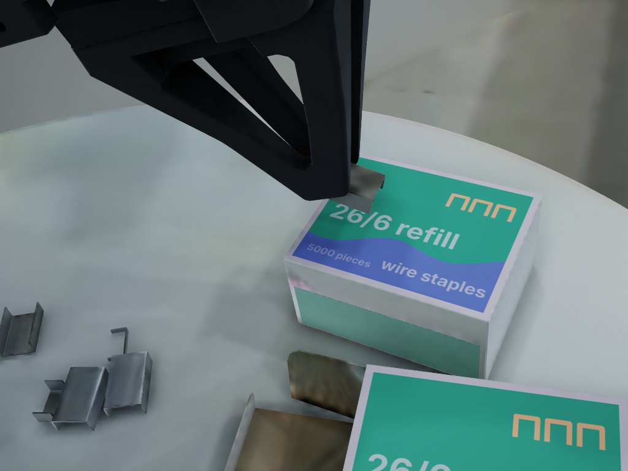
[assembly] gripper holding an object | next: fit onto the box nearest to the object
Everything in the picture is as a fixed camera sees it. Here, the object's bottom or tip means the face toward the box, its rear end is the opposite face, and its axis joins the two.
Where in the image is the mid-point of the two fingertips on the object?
(333, 179)
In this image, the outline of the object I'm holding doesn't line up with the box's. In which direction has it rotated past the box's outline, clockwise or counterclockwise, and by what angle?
Counterclockwise, 5°.
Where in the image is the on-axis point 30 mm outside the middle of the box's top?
(409, 152)
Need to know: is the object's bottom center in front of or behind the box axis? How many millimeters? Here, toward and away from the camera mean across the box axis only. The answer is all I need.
Behind, 6 mm
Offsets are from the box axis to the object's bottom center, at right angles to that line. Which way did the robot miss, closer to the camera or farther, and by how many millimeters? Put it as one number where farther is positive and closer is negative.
+6 mm
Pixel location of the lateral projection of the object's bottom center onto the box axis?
(411, 189)
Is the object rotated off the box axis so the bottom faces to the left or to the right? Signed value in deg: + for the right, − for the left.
-14
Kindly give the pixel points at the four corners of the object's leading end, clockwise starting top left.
(293, 155), (382, 187), (369, 214), (277, 180)
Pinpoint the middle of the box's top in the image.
(413, 226)
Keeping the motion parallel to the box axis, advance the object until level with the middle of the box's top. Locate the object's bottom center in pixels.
(336, 219)
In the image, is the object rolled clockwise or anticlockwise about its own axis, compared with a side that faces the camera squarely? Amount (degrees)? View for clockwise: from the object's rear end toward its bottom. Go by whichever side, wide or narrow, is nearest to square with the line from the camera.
Clockwise, 15°
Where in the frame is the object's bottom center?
(330, 184)
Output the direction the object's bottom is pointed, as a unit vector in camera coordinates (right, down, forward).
[-0.11, 0.65, 0.76]
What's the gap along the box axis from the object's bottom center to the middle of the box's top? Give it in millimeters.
16 mm
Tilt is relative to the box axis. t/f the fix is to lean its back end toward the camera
false
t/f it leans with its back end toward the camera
true
